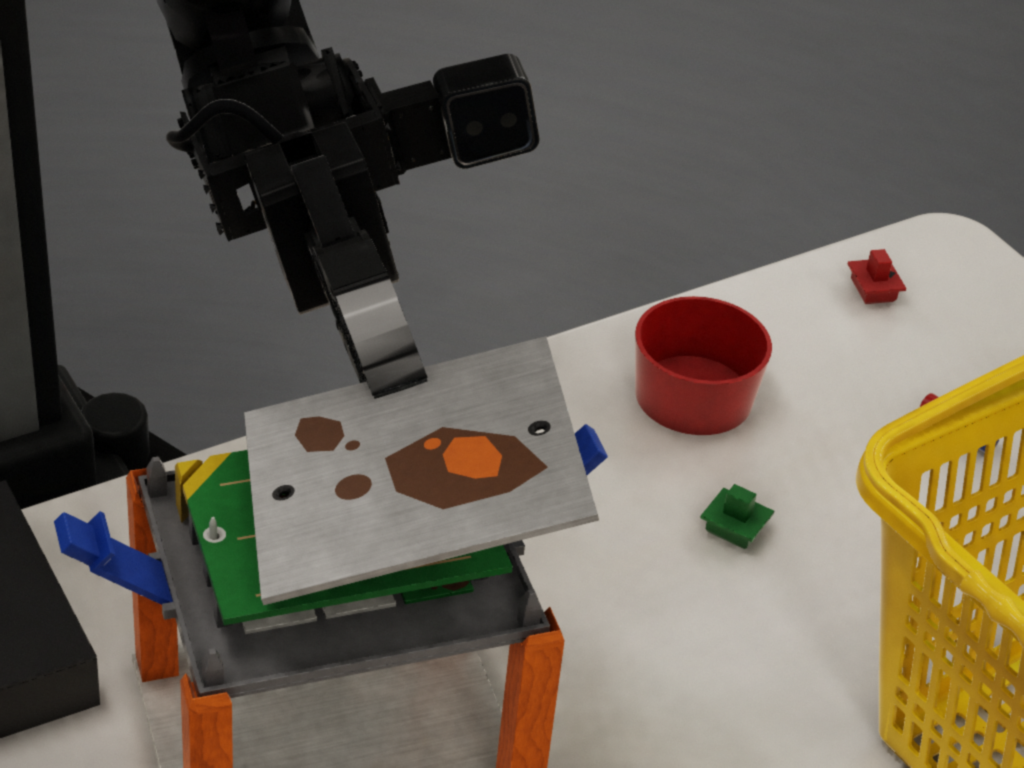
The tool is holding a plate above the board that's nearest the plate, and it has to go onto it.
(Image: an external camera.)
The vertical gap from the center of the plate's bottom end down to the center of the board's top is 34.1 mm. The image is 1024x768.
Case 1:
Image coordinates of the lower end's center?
(413, 466)

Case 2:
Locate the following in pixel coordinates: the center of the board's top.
(341, 512)

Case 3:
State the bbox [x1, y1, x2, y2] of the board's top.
[185, 420, 511, 615]

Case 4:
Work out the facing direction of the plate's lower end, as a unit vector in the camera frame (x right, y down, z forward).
[0.19, 0.77, 0.61]

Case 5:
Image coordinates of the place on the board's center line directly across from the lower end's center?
(343, 456)

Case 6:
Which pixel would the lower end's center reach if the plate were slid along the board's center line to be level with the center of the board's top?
(409, 523)

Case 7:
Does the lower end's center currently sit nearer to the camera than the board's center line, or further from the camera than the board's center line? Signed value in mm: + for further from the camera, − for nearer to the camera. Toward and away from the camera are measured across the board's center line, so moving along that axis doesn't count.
-4.5

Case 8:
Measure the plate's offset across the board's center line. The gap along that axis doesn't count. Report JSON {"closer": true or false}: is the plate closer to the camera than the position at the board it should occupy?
{"closer": true}

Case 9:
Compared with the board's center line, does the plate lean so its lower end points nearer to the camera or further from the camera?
Nearer

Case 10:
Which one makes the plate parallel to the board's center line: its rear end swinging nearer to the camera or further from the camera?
Nearer

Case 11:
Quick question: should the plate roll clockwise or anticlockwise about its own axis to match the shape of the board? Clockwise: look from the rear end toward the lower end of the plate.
Anticlockwise

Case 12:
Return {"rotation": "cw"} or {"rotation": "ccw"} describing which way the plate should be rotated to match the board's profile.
{"rotation": "ccw"}

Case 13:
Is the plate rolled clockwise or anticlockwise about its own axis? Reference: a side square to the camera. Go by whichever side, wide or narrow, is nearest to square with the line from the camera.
Clockwise

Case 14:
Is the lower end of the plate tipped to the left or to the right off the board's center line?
Right

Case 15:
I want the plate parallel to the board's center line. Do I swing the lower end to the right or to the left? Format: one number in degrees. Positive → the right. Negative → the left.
-15
